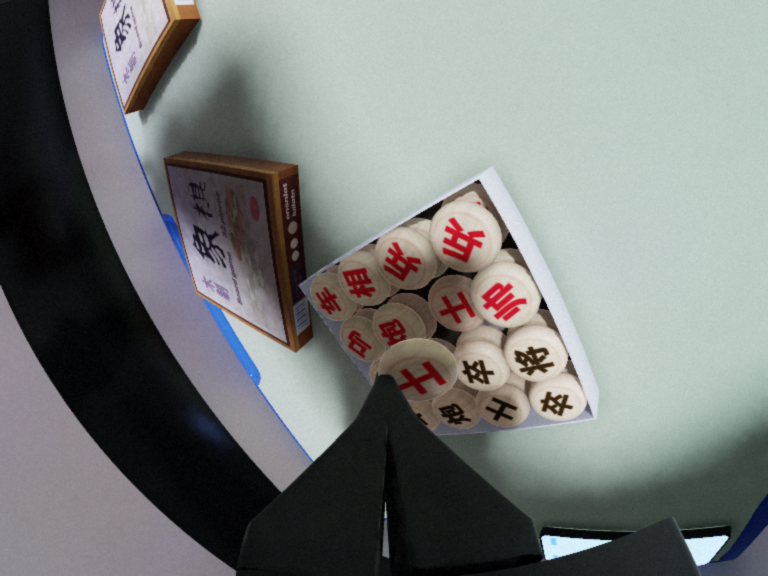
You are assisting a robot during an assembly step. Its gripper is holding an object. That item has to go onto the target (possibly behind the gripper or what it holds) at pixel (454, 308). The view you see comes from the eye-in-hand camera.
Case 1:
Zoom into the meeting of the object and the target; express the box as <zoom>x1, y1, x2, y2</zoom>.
<zoom>310, 220, 510, 420</zoom>
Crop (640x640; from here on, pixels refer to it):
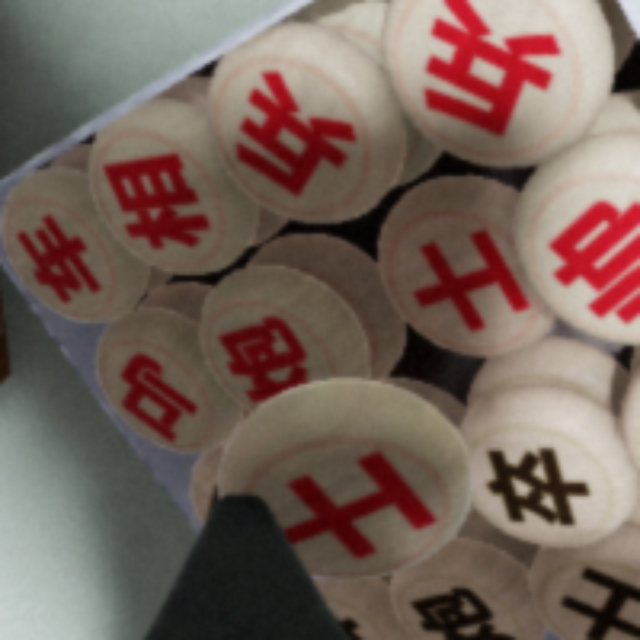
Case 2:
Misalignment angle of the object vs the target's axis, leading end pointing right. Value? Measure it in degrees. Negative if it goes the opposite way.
-24
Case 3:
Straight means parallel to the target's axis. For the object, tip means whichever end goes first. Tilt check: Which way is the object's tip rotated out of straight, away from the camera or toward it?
The tip is rotated 11° away from the camera.
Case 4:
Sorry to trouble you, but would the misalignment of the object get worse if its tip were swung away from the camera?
Yes
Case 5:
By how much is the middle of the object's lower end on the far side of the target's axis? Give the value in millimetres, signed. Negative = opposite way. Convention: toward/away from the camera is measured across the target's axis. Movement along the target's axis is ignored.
0
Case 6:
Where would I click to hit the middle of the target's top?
(461, 284)
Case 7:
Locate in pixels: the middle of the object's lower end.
(345, 458)
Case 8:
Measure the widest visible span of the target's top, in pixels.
189 px
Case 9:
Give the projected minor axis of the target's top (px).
146 px
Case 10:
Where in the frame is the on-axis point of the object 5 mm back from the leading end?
(345, 491)
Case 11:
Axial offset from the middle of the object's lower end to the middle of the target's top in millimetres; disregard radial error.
35 mm
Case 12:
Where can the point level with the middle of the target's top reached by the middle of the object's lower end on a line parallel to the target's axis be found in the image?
(461, 285)
